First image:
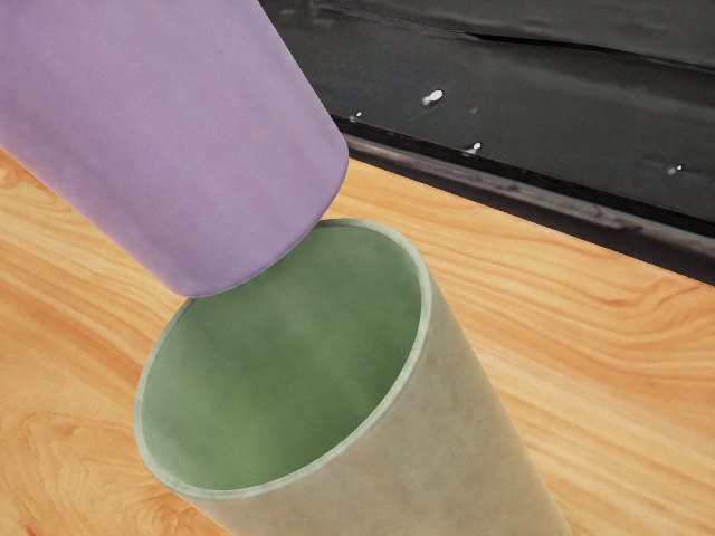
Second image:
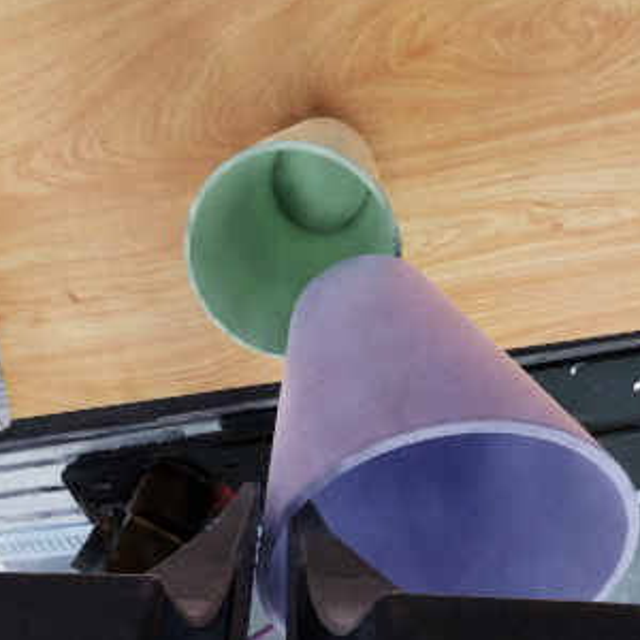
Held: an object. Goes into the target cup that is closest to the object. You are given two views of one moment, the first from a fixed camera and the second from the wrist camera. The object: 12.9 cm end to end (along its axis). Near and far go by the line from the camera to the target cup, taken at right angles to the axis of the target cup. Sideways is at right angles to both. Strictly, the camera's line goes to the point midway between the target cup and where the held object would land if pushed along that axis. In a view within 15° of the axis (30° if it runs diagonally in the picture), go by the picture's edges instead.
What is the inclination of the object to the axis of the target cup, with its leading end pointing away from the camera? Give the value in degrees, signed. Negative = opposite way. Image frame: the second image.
+2.7
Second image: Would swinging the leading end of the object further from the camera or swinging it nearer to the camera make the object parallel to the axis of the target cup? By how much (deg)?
Nearer, 2.7 degrees
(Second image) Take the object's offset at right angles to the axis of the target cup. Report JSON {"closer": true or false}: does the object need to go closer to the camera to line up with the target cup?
{"closer": true}
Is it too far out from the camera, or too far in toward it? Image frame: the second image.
Too far out from the camera, 14.3 mm.
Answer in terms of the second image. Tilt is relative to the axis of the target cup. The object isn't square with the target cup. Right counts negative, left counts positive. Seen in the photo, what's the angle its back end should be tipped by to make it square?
10.0°
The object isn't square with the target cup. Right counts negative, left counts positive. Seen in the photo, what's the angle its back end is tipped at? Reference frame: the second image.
-10.0°
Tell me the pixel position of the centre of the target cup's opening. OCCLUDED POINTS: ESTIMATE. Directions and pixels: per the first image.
(276, 350)
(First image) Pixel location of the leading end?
(258, 216)
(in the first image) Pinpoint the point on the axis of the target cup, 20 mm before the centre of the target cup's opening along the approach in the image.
(234, 302)
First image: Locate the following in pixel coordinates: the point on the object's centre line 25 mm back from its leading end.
(200, 149)
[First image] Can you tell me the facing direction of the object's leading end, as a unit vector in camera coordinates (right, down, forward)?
[0.57, 0.67, 0.47]
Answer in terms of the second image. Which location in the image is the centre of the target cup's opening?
(290, 264)
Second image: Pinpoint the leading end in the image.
(364, 329)
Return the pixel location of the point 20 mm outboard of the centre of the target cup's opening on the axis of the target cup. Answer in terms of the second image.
(283, 284)
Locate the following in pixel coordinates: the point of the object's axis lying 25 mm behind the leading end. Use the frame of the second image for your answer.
(374, 359)
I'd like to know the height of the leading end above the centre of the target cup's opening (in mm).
12.6 mm
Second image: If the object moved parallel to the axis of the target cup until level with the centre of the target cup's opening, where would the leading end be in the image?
(366, 315)
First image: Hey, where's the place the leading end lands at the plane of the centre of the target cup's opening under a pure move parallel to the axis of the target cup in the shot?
(283, 245)
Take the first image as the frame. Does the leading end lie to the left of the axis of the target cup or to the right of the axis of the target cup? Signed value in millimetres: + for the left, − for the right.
-18.9
